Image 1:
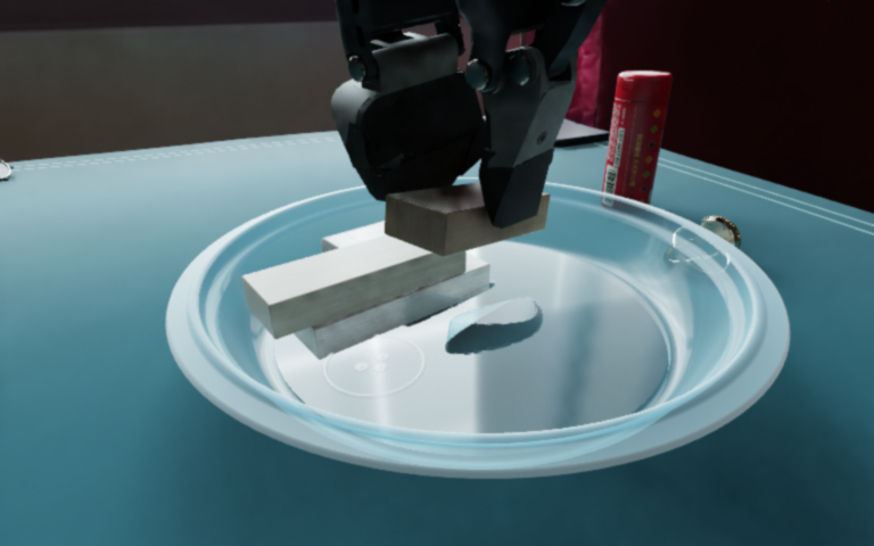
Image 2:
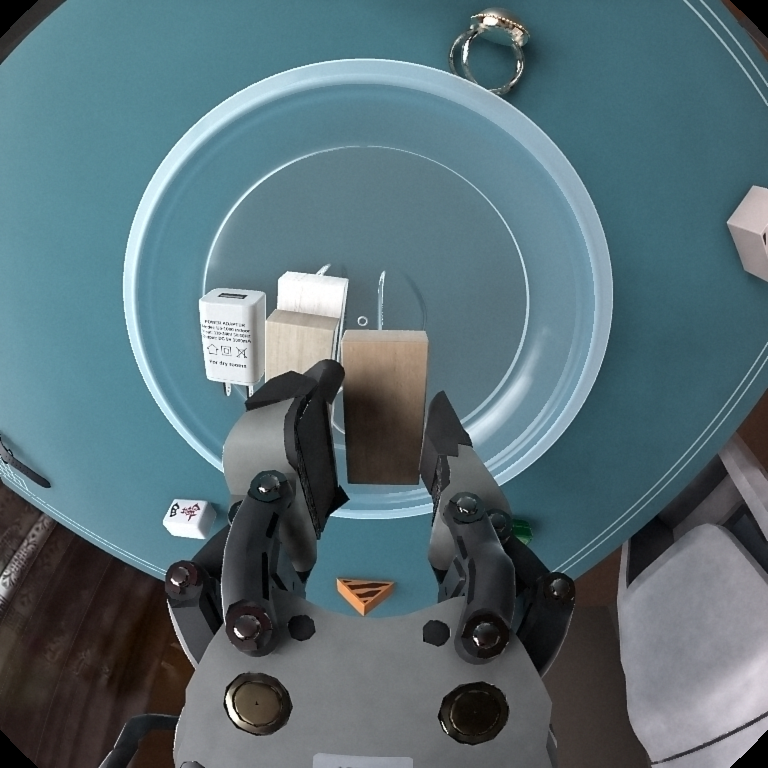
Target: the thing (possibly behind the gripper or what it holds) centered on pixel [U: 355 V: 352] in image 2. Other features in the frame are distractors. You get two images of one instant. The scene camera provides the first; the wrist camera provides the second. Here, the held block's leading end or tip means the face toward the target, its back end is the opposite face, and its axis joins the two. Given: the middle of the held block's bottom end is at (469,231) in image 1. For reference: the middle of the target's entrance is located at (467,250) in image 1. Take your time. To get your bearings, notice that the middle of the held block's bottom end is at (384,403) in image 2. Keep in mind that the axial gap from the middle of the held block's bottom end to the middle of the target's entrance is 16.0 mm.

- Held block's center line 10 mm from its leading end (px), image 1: (472,205)
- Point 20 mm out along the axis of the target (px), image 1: (468,205)
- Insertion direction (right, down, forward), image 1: [0.01, 0.89, 0.45]
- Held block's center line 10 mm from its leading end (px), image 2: (384,415)
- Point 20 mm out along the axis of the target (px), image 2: (350,377)
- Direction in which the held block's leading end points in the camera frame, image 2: [0.02, -0.41, 0.91]
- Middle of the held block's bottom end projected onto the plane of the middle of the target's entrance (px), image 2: (385,381)
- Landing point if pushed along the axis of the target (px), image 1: (468,270)

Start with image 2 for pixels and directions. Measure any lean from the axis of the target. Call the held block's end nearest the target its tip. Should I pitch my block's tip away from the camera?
No.

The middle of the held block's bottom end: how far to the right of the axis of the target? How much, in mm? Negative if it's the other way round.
14

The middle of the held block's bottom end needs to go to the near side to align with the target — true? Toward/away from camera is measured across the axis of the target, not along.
Yes

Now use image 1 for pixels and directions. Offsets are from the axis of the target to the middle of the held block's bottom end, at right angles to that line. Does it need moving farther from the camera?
Yes.

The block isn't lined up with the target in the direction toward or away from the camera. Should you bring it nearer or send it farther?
Farther

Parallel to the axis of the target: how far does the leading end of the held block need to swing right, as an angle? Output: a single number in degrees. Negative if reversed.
5

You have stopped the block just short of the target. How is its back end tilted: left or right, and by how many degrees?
Right, 5°
